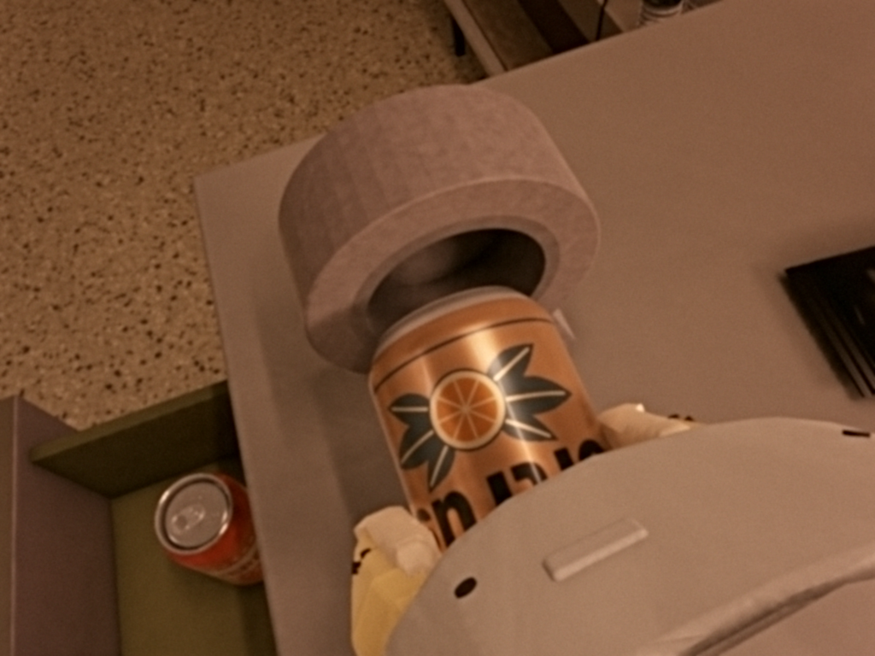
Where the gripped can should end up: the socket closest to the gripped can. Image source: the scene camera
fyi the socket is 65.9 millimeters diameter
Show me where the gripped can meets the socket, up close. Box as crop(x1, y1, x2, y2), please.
crop(260, 130, 680, 550)
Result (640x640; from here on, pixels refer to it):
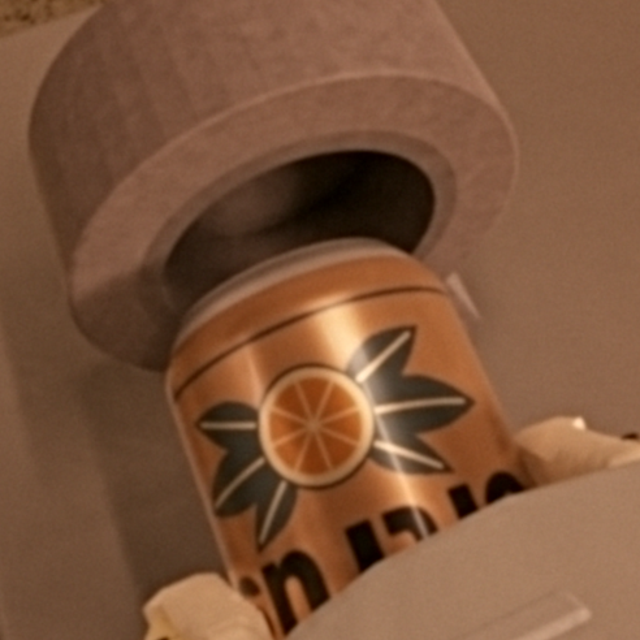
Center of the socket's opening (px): [301, 250]
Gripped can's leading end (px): [287, 298]
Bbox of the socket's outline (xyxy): [162, 149, 435, 333]
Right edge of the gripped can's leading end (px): [397, 252]
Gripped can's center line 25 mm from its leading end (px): [328, 398]
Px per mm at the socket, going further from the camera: 2.3
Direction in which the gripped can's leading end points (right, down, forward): [-0.35, -0.87, 0.34]
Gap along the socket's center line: 9.3 mm
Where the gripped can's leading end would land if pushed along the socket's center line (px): [274, 265]
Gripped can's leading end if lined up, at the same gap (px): [315, 283]

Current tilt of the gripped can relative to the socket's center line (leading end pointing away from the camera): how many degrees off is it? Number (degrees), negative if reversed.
-10.3

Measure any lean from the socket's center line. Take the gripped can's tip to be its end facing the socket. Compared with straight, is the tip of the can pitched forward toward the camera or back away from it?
The tip is pitched forward toward the camera.

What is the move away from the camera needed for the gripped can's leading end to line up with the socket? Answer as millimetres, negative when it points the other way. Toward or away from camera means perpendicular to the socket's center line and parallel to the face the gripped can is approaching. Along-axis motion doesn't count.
-1.2
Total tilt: 10.3 degrees
